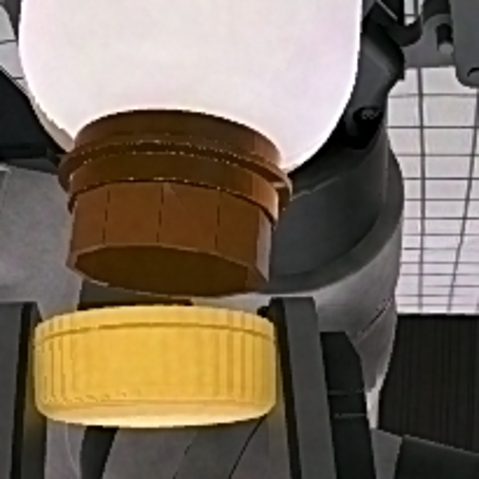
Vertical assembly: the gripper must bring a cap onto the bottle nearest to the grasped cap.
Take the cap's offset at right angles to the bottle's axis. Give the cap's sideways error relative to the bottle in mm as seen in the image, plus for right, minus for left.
-1 mm
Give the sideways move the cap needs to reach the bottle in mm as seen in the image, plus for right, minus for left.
+1 mm
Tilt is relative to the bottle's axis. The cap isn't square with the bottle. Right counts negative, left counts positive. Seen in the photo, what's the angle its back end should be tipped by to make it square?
6°
